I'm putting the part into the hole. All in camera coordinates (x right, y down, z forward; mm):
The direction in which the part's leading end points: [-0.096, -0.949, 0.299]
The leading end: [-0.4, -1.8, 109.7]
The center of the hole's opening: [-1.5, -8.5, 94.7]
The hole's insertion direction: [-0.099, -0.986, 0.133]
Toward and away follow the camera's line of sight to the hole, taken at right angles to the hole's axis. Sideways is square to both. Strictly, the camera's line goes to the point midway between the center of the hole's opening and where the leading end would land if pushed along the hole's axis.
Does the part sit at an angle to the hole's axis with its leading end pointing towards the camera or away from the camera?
Away
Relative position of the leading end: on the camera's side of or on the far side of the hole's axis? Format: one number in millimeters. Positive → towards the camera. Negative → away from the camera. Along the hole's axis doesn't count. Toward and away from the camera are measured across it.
-16
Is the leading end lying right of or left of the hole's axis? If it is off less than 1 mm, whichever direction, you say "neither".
neither
